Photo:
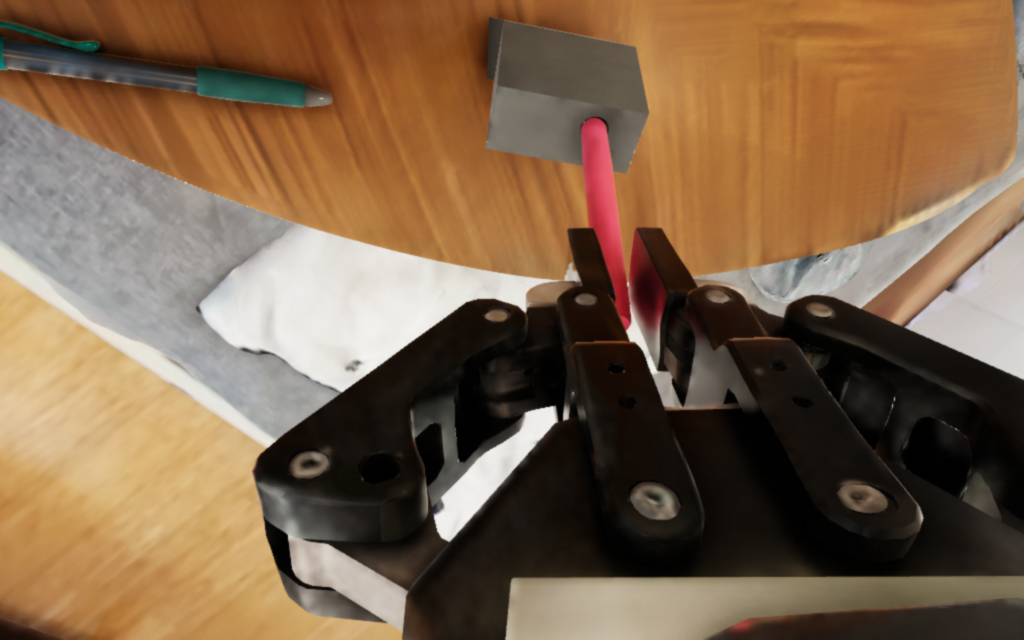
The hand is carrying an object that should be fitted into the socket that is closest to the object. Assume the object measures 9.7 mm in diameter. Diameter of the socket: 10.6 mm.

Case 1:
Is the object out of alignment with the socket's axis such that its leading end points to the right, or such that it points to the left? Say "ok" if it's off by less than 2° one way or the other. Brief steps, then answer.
Leading end at (593, 125)
50 mm back along its center line: (602, 210)
If it were straight, that would be at (601, 213)
The difference has a component of 1.3 px to the right
At about 3.29 px/mm, that's 1.3 / 3.29 = 0.4 mm
Its back end leans asin(0.4 / 50) = 0° that way
Answer: ok
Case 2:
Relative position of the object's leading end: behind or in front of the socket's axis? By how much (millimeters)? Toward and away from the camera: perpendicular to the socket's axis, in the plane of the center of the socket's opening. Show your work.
Leading end at (593, 125), socket at (594, 129)
Gap along the axis ≈ 1.3 mm
Pushed straight in, it lands at (593, 124)
Its miss has a component of 5.8 px toward the viewer
Scale that way ≈ 2.44 px/mm
Offset = 5.8 / 2.44 = 2.4 mm
Answer: 2.4 mm in front
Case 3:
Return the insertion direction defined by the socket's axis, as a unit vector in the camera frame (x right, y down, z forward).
[0.04, -0.74, 0.67]
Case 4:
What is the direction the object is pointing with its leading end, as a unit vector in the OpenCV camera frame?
[0.03, -0.73, 0.68]
